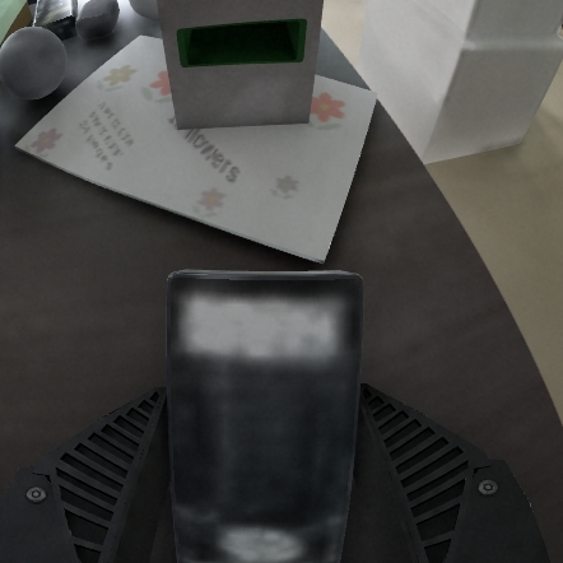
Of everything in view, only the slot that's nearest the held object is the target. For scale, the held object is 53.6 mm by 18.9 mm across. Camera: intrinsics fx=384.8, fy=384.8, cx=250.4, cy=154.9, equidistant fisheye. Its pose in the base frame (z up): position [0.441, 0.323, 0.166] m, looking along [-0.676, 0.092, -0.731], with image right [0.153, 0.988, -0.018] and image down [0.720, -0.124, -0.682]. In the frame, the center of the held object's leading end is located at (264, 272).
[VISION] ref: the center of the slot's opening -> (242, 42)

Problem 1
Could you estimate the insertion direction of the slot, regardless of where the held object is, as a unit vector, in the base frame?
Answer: [-1.00, 0.09, 0.00]
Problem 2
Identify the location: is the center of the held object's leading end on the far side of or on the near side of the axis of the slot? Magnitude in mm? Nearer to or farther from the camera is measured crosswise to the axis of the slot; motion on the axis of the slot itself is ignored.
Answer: 0.0 mm
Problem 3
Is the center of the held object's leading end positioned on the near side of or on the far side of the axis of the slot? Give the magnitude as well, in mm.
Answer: 0.0 mm
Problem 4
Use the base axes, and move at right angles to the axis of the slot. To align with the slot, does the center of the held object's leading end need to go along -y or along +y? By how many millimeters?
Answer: +y, 0.2 mm
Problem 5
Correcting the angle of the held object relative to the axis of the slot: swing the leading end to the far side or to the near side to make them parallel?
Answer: Far side
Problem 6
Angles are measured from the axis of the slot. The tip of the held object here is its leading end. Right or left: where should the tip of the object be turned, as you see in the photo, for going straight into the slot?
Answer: left
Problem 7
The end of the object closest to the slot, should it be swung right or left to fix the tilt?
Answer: It should be swung left.
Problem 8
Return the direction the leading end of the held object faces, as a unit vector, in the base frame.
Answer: [-0.86, 0.16, 0.48]
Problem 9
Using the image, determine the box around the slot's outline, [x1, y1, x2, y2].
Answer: [184, 21, 299, 64]
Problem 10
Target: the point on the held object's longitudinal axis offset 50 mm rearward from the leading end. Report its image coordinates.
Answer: (261, 431)
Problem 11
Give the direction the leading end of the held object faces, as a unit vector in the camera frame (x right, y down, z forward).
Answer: [0.01, -0.97, 0.25]
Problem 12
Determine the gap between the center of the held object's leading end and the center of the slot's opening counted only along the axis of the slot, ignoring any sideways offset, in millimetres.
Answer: 124.6 mm
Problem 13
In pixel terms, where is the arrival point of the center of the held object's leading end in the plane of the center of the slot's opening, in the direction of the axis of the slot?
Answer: (241, 42)
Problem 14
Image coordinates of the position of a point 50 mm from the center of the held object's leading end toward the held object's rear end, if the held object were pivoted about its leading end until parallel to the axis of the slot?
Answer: (281, 451)
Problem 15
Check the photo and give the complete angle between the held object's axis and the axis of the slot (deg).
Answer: 29°
